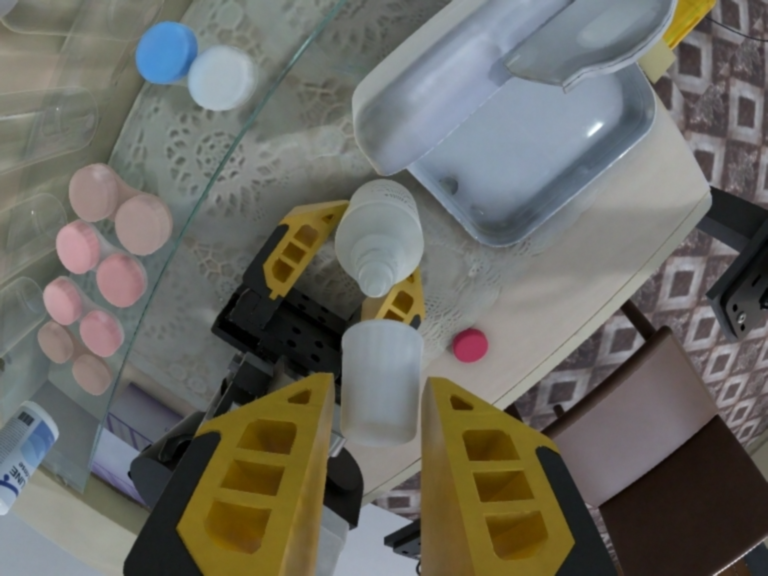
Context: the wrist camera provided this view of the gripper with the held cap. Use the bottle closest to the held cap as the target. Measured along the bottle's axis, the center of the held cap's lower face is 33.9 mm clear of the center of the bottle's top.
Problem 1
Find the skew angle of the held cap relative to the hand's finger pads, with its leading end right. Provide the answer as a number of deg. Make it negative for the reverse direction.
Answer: 0.0

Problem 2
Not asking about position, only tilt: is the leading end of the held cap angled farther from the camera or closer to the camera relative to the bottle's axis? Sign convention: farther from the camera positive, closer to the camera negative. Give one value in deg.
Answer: -22.0
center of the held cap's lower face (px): [382, 342]
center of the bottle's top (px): [374, 290]
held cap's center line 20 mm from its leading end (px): [379, 402]
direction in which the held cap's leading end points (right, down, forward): [0.04, -0.75, 0.66]
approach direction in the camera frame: [0.01, -0.45, 0.90]
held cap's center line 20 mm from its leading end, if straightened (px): [381, 385]
